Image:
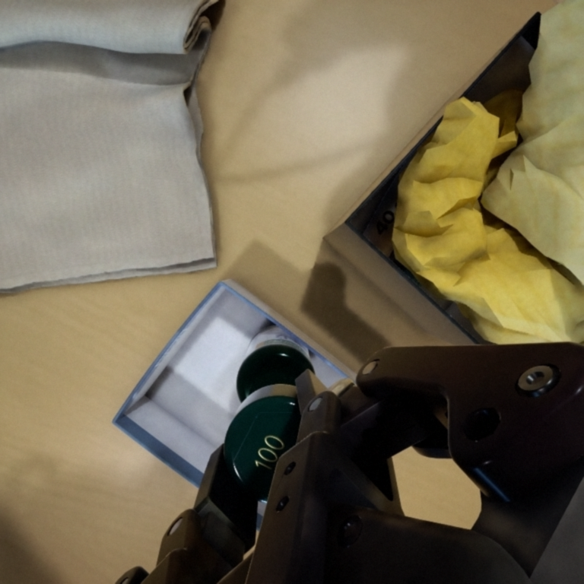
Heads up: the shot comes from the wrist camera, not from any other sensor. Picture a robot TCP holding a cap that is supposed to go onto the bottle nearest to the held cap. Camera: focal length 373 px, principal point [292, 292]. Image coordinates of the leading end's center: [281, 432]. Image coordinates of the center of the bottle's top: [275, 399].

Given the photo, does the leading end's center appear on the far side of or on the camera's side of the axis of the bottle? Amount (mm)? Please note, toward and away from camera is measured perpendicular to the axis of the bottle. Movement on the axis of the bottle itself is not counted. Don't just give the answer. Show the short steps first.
Leading end at [281, 432], bottle at [275, 399]
Gap along the axis ≈ 58.3 mm
Pushed straight on, it lands at [281, 385]
Its miss has a component of 13.5 px towards the camera
Scale that way ≈ 1.76 px/mm
Offset = 13.5 / 1.76 = 7.7 mm
So: 7.7 mm to the camera's side

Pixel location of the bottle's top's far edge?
[275, 426]

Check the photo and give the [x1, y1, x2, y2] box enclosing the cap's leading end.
[232, 383, 330, 480]

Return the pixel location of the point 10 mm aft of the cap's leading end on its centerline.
[279, 443]

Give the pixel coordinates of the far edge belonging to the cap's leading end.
[279, 480]

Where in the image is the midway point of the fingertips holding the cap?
[276, 427]

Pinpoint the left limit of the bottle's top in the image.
[247, 398]

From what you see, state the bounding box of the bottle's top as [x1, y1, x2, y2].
[248, 372, 303, 426]

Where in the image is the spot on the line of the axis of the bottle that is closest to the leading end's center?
[273, 450]
